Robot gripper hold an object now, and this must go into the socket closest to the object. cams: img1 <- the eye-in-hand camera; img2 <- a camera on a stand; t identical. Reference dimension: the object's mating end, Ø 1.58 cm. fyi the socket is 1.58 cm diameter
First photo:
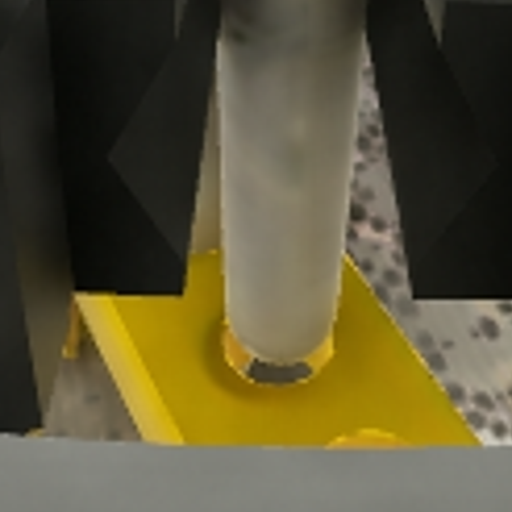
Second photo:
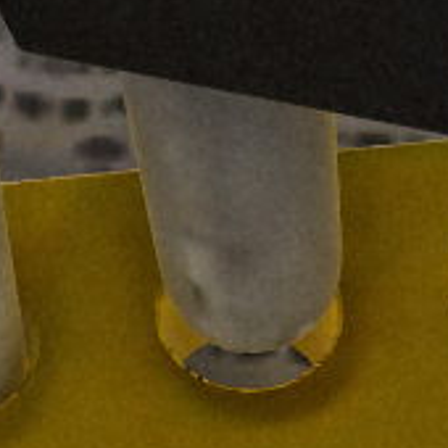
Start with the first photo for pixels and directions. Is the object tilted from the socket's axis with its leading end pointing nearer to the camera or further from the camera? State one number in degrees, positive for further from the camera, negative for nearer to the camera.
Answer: -6
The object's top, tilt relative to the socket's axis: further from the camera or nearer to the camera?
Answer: Further
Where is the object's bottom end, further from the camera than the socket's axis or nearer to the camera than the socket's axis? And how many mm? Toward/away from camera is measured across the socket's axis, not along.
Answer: 0 mm
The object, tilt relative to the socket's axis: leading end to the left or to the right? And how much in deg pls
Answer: 0 degrees
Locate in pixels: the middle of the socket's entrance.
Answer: (277, 337)
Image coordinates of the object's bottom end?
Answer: (280, 334)
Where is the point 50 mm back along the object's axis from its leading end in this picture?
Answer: (291, 52)
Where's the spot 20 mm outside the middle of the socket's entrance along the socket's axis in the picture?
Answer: (280, 254)
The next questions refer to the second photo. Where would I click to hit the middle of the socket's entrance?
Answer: (249, 309)
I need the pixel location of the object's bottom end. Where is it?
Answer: (256, 299)
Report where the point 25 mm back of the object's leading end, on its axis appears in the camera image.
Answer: (233, 124)
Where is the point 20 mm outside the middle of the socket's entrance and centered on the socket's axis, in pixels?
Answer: (253, 182)
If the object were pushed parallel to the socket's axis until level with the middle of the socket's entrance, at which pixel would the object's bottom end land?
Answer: (256, 308)
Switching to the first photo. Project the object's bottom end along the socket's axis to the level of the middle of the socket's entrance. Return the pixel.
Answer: (280, 339)
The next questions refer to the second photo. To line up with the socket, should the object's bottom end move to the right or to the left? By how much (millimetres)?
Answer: Left, 1 mm
